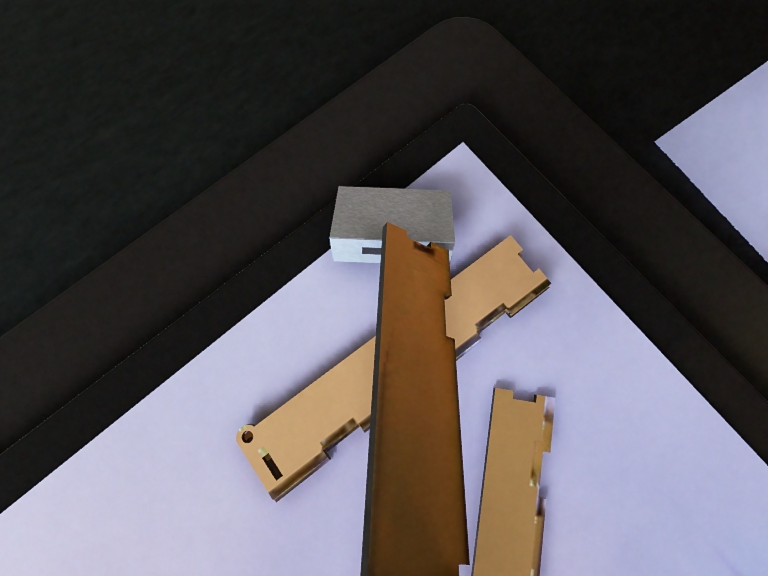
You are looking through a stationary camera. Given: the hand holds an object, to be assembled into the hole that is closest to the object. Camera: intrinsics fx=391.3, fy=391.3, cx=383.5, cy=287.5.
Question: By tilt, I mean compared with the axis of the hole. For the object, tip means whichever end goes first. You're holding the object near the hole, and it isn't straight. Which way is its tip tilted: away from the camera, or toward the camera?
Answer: toward

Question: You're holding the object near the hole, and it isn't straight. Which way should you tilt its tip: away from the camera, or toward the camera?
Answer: away

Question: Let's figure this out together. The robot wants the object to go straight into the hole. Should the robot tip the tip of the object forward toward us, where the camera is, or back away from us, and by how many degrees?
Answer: Back away from us, 2 degrees.

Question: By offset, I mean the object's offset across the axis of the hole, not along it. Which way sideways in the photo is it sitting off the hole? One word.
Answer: right

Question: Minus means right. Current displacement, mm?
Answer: -7.0 mm

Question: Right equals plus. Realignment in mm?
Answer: -7.0 mm

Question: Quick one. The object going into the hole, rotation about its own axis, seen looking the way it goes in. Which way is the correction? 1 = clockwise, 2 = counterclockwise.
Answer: 2

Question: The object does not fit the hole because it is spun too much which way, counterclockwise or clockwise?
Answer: clockwise

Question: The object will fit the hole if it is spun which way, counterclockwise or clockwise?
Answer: counterclockwise

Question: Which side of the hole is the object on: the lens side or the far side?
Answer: the lens side
